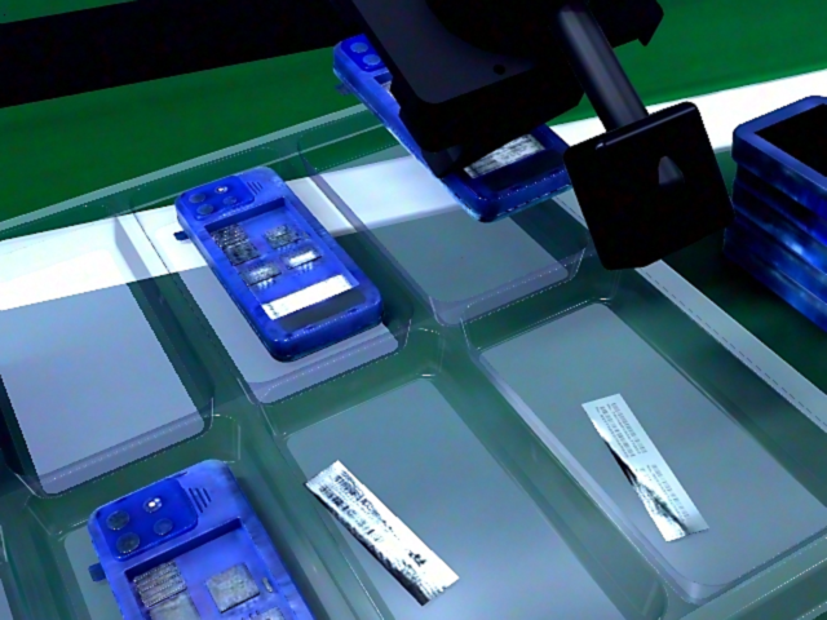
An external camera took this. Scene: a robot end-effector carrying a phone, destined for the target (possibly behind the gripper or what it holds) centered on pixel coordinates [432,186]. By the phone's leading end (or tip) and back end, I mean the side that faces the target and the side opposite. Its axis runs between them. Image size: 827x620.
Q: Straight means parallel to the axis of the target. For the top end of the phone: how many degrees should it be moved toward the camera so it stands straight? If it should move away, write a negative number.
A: -7°
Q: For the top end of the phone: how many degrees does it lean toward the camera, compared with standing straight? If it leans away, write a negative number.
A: +7°
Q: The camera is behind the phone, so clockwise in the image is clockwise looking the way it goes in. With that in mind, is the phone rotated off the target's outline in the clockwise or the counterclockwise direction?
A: It's rotated off in the counterclockwise direction.
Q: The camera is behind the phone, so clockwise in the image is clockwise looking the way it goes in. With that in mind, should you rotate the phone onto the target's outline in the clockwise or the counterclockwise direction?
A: Rotate it in the clockwise direction.
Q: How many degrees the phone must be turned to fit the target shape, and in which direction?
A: 3° clockwise
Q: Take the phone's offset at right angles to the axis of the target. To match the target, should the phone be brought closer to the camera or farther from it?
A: Farther
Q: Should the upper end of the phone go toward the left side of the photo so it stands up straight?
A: Yes
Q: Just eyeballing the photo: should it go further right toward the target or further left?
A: It should go further left.
